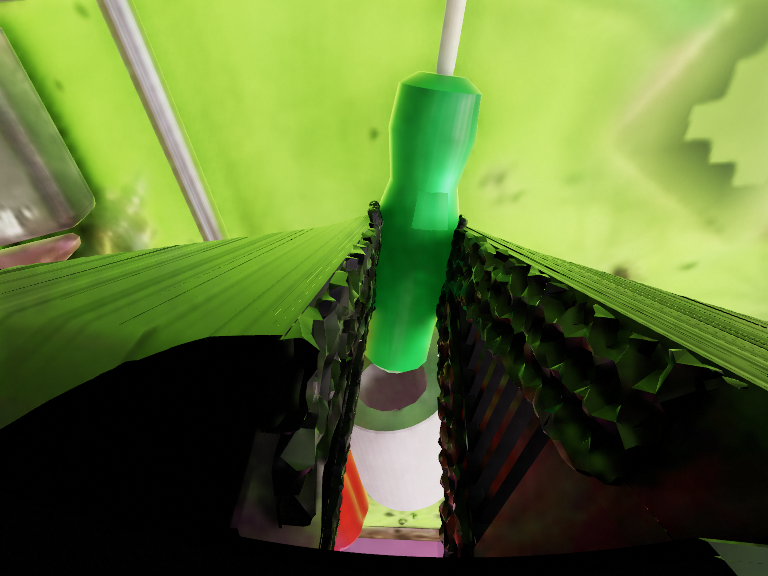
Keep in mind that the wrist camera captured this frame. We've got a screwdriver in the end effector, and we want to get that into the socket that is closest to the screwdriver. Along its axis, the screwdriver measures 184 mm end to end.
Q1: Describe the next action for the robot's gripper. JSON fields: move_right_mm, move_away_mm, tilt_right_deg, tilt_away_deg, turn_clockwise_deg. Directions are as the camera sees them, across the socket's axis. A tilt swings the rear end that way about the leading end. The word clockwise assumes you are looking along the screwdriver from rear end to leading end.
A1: {"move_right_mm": -1.7, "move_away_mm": -6.1, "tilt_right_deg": -15, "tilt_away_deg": 4, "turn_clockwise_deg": 0}
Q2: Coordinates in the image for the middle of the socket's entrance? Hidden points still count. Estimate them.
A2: (391, 381)
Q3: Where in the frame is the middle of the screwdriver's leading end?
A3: (393, 359)
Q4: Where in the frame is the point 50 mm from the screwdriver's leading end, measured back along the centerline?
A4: (422, 185)
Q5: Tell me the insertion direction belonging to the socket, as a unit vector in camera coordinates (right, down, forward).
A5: [0.16, 0.84, 0.51]
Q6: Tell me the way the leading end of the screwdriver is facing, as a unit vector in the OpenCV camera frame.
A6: [-0.11, 0.83, 0.54]
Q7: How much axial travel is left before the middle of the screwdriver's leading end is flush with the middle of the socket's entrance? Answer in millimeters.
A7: 2.5 mm
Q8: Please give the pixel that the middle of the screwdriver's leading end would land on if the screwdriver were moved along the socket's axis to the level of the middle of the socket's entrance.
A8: (394, 365)
